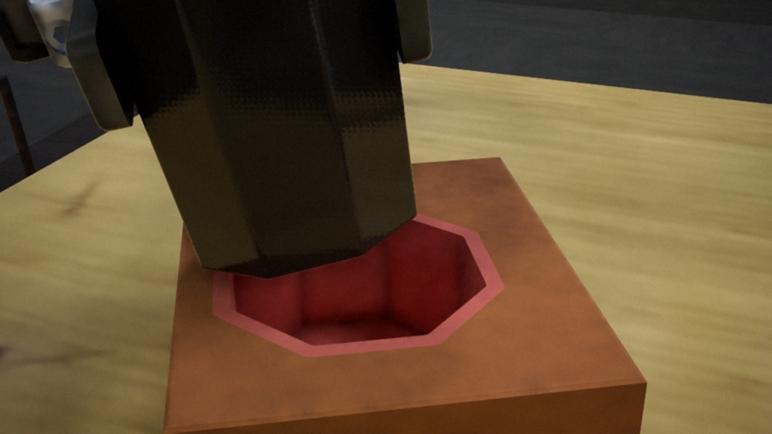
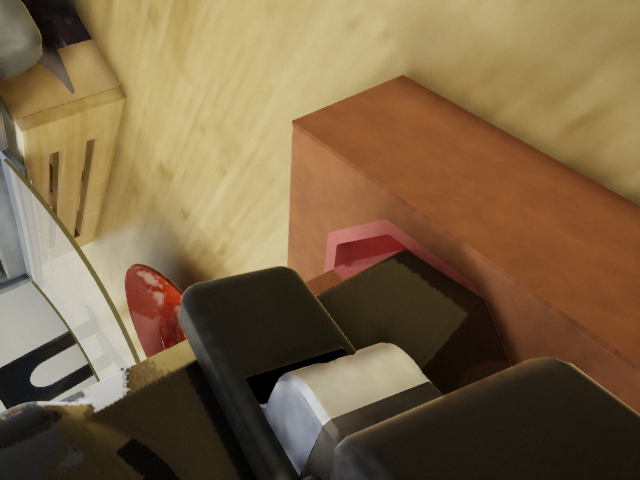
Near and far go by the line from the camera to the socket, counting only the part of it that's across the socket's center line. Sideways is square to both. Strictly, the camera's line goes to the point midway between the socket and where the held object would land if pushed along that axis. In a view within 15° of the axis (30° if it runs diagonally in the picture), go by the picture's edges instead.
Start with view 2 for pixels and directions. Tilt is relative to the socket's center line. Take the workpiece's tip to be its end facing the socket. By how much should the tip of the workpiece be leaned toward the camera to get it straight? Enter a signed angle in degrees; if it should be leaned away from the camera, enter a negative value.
12°
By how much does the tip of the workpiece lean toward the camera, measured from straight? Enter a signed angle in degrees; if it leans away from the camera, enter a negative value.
-12°
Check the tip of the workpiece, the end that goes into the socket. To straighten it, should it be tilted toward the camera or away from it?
Toward the camera
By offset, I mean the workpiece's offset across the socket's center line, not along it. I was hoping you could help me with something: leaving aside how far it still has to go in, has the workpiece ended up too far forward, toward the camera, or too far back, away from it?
forward
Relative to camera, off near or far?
Near
